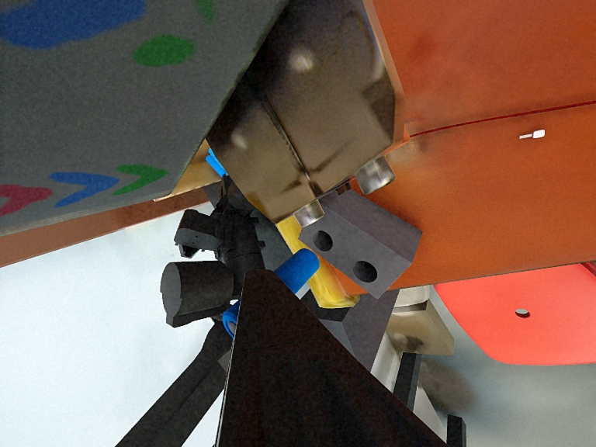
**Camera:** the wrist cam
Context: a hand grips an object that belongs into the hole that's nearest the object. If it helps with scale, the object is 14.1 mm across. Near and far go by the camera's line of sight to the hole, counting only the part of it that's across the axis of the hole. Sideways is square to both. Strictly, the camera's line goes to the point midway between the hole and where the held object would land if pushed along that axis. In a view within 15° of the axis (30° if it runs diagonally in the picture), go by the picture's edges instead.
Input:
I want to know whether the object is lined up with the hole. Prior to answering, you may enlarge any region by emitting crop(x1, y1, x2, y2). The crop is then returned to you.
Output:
crop(270, 200, 400, 330)
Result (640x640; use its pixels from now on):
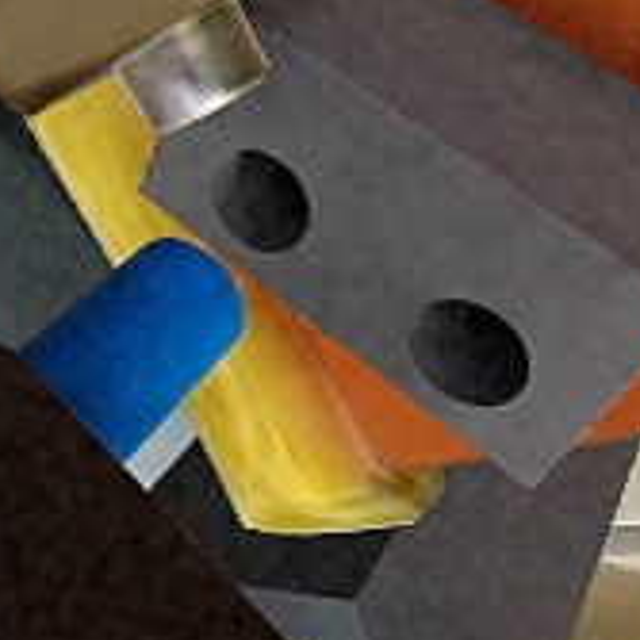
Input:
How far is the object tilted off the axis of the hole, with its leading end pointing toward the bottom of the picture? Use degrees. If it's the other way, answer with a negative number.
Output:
-1
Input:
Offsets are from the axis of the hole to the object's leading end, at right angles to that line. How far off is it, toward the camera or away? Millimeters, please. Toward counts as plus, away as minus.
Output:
+8.1 mm
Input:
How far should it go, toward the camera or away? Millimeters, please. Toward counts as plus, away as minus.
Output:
-8.1 mm
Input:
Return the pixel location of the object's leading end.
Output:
[190, 293]
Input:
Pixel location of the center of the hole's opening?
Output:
[258, 201]
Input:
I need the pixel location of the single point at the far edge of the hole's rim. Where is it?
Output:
[226, 229]
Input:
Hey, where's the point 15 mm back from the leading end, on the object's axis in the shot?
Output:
[109, 370]
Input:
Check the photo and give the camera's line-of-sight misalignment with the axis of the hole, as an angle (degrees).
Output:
39
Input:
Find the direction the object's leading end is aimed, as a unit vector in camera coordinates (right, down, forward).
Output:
[0.56, -0.37, 0.74]
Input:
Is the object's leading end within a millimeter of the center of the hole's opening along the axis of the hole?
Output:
no
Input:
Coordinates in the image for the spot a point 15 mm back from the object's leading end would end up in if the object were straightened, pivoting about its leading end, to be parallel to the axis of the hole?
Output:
[107, 367]
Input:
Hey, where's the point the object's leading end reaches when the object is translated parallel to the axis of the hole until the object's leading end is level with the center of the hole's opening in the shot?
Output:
[310, 185]
